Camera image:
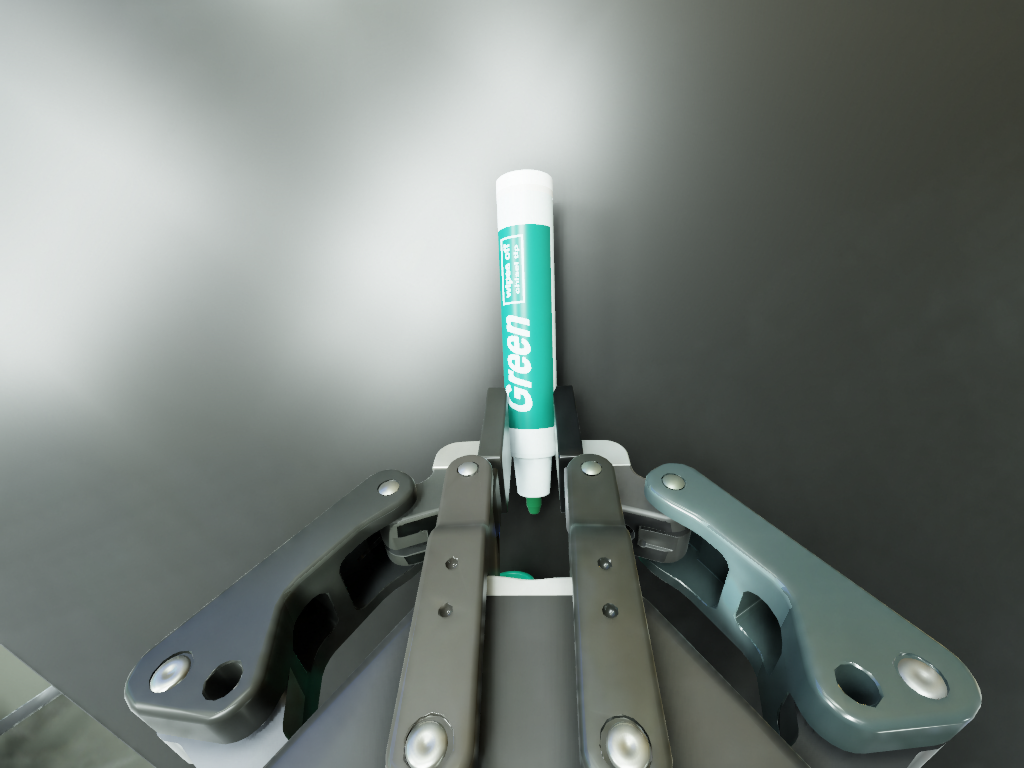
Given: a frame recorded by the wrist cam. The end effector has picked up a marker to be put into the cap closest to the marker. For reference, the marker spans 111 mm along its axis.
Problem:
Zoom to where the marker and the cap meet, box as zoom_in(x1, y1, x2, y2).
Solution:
zoom_in(420, 380, 660, 620)
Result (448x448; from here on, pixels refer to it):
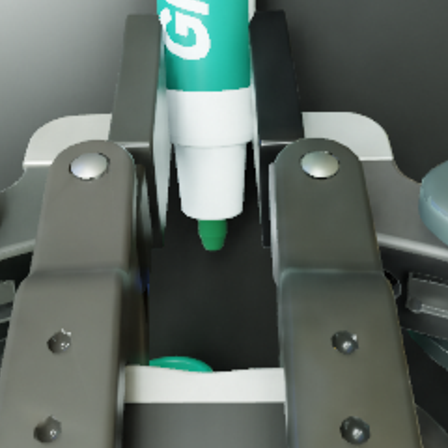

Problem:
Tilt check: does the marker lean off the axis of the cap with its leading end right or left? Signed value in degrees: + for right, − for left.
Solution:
-1

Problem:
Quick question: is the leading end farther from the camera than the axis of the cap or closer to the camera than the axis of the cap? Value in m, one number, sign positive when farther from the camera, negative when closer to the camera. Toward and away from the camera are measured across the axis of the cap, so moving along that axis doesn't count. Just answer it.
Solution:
-0.0026

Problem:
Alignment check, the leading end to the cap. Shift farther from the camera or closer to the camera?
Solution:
farther

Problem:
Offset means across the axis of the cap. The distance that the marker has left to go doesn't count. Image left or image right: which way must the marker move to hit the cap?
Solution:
Image left

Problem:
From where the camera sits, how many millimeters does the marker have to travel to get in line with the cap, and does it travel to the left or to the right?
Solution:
9.1 mm, to the left

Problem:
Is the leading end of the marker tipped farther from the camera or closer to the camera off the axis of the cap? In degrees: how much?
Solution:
farther, 1°

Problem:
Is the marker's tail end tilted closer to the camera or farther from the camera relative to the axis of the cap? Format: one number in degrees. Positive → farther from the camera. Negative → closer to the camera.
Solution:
-1

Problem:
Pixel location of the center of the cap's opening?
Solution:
(171, 375)

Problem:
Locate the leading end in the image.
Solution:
(213, 248)

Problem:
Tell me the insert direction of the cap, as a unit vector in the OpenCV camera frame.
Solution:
[0.05, 1.00, 0.04]

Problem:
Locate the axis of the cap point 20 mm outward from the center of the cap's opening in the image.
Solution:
(165, 271)

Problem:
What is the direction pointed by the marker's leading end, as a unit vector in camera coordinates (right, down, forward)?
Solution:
[0.03, 1.00, 0.06]

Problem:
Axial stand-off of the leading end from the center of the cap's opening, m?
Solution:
0.0249 m

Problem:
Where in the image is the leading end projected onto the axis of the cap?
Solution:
(164, 246)

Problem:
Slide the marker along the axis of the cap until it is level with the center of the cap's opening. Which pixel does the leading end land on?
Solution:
(219, 380)

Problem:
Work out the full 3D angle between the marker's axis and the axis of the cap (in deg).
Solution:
2°
